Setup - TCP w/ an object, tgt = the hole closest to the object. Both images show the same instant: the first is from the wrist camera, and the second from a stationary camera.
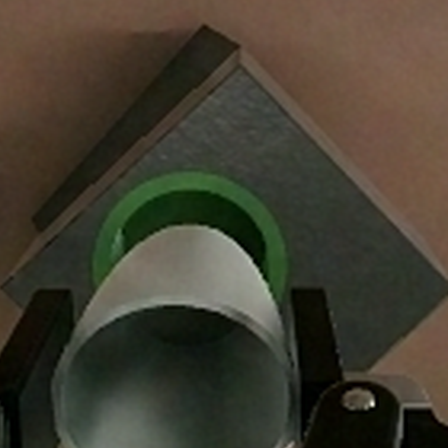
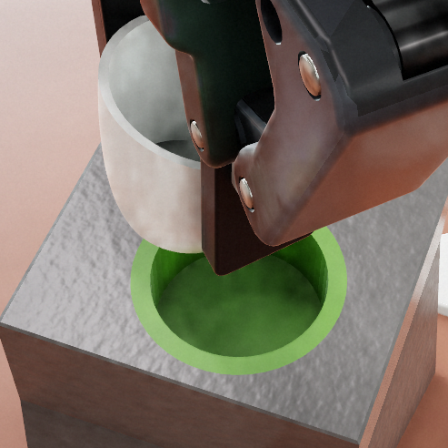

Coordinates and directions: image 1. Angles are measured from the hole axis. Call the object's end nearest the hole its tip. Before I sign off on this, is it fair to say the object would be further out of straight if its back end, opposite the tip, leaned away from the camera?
Yes

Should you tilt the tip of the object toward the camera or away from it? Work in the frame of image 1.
away

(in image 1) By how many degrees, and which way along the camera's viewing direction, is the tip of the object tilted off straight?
12° toward the camera

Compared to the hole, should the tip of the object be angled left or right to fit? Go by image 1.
Right.

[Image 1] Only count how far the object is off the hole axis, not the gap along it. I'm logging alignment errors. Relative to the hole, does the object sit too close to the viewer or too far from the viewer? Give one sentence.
It sits too close to the viewer.

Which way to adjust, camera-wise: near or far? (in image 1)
Far.

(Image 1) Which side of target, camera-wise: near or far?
Near.
